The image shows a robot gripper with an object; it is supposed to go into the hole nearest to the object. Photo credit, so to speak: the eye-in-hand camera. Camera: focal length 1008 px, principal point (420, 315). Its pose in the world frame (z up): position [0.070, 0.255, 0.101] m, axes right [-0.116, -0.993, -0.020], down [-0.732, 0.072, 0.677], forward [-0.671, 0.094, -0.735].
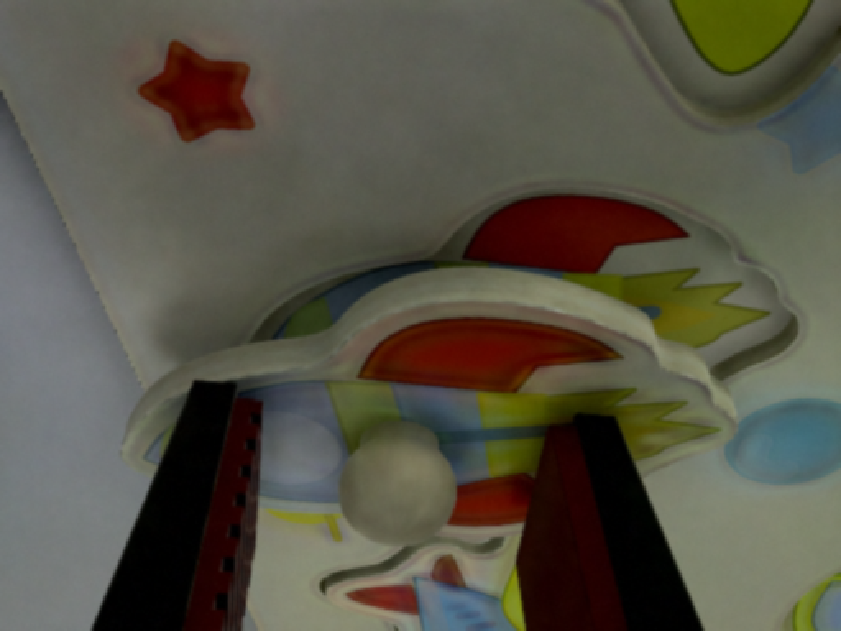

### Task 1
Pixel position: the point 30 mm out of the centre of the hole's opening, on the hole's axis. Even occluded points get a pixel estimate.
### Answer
(532, 537)
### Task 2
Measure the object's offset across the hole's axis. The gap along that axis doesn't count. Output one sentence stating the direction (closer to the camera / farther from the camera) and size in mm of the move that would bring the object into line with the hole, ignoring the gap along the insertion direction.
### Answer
Move it 4.2 mm farther from the camera.
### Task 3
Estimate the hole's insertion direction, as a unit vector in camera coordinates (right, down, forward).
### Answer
[0.02, -0.68, 0.74]
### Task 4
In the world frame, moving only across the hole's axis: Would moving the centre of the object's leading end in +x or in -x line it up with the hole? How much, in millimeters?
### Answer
-x, 4.8 mm
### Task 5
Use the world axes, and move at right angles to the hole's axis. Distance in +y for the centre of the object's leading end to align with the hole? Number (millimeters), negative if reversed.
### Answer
-11.1
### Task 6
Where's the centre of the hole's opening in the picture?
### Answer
(517, 343)
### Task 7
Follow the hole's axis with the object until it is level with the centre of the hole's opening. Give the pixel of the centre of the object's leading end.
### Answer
(428, 322)
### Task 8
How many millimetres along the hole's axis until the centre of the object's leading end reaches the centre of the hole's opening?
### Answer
14.6 mm
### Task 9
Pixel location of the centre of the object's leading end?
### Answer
(426, 407)
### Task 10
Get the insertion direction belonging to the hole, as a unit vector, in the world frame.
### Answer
[0.00, 0.00, -1.00]
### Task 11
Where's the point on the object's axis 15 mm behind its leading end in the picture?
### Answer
(425, 520)
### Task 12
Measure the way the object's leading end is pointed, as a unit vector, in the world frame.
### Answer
[0.11, -0.01, -0.99]
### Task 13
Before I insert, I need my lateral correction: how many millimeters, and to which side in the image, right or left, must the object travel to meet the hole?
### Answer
11.4 mm, right
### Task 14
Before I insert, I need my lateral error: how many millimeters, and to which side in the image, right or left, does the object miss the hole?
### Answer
11.4 mm, left
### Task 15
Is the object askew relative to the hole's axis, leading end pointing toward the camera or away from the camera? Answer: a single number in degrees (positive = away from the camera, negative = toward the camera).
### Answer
-6.1
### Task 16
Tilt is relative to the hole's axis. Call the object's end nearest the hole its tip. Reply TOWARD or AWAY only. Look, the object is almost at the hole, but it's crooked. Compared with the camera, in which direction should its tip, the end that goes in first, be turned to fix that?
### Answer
AWAY
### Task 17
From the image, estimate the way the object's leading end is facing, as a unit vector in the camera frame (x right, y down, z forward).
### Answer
[0.02, -0.75, 0.66]
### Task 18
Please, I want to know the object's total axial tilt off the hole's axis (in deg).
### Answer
6.1°
